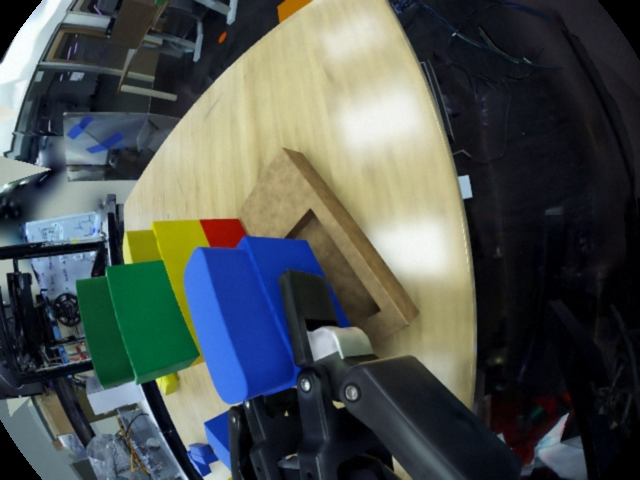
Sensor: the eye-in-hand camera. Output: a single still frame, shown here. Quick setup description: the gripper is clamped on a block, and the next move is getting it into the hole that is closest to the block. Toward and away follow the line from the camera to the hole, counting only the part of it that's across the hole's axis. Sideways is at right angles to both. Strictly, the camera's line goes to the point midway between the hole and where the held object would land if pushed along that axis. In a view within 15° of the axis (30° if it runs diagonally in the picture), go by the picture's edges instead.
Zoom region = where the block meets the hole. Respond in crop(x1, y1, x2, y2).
crop(140, 170, 410, 440)
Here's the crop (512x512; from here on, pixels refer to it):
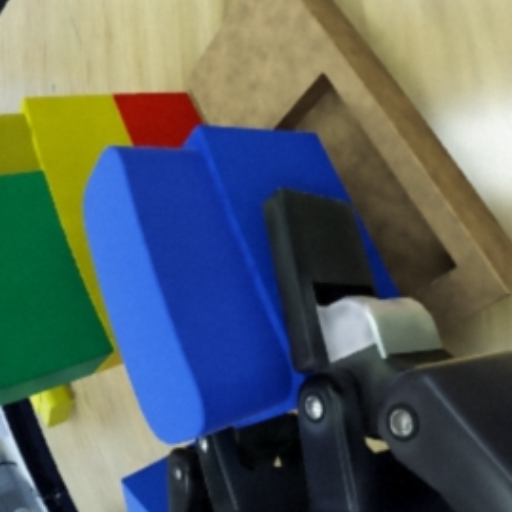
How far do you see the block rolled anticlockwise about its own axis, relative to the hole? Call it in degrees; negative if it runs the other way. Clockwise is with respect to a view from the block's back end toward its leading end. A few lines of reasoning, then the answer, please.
Across its leading end, its midline runs from (283, 163) to (381, 364)
Matched to the hole, that would run from (282, 164) to (383, 363)
So it's rolled about 1° clockwise
=> -1
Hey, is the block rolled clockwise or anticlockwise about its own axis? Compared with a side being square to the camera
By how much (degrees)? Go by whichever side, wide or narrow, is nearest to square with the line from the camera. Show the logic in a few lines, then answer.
Across its leading end, its midline runs from (283, 163) to (381, 364)
Square to the camera, that would run from (305, 148) to (355, 370)
So it's rolled about 18° anticlockwise
=> Anticlockwise, 18 degrees
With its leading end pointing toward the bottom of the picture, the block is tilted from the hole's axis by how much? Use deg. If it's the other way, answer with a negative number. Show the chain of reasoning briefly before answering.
Leading end at (329, 259)
50 mm back along its center line: (163, 290)
If it were straight, that would be at (175, 322)
The difference has a component of 34.2 px toward the top of the picture
At about 4.96 px/mm, that's 34.2 / 4.96 = 6.9 mm
Its back end leans asin(6.9 / 50) = 8° that way, so its leading end points toward the bottom of the picture
=> 8
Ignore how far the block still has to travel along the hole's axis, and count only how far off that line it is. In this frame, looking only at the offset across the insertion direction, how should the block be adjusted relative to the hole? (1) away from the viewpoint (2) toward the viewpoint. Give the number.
2
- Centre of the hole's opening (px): (348, 198)
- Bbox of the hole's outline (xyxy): [262, 71, 458, 320]
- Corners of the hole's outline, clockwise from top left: (323, 71), (458, 267), (372, 320), (262, 141)
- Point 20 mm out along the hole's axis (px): (301, 212)
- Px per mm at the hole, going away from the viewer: 2.8
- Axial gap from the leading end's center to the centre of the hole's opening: 9.6 mm
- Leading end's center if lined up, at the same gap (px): (327, 204)
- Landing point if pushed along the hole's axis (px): (350, 250)
